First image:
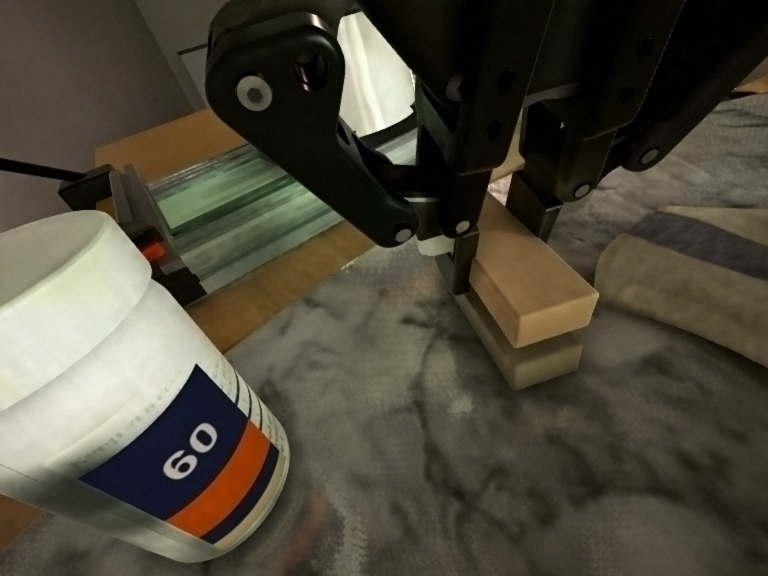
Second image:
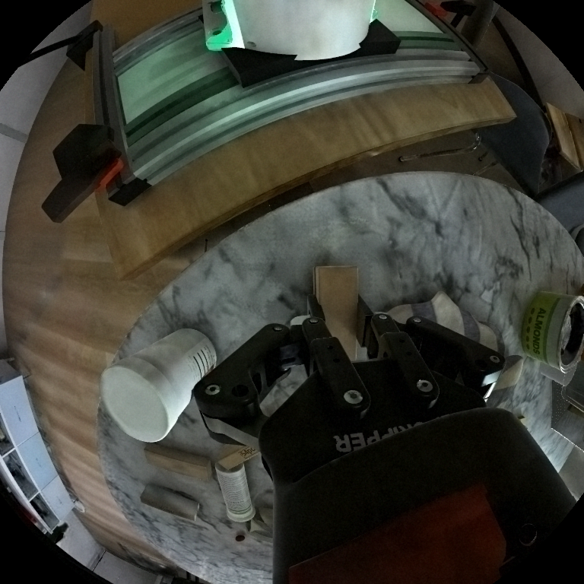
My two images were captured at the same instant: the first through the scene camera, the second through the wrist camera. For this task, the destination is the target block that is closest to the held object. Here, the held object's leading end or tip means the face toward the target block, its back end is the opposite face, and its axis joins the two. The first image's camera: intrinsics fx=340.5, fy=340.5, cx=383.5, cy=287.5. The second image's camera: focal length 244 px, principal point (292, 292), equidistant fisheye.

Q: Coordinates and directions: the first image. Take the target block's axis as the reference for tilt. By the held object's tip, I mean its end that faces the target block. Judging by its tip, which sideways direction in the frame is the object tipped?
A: Left

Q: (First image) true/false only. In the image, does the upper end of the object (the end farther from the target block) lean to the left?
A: false

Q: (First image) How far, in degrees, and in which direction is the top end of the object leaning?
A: 3° to the right

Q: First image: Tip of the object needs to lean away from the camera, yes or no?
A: No
